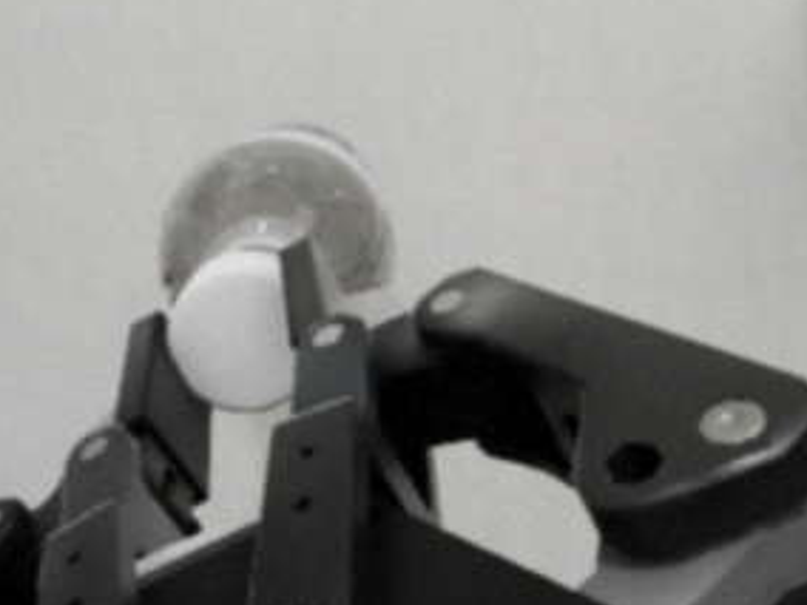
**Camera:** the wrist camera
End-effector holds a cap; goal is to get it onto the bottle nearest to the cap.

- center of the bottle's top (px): (263, 289)
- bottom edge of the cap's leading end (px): (250, 393)
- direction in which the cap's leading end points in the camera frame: [0.05, -0.24, 0.97]
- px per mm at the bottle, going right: 4.3
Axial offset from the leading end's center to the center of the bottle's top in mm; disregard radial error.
Hard to tell from nearly end-on: roughly 15 to 37 mm. A side view would help.
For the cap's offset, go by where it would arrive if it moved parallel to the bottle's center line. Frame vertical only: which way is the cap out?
Toward the bottom
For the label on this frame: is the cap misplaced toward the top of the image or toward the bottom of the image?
Bottom
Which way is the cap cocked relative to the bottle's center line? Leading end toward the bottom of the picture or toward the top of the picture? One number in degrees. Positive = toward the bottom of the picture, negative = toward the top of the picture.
0
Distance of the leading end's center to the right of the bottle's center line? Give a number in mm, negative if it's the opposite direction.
-0.7
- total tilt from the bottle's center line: 0°
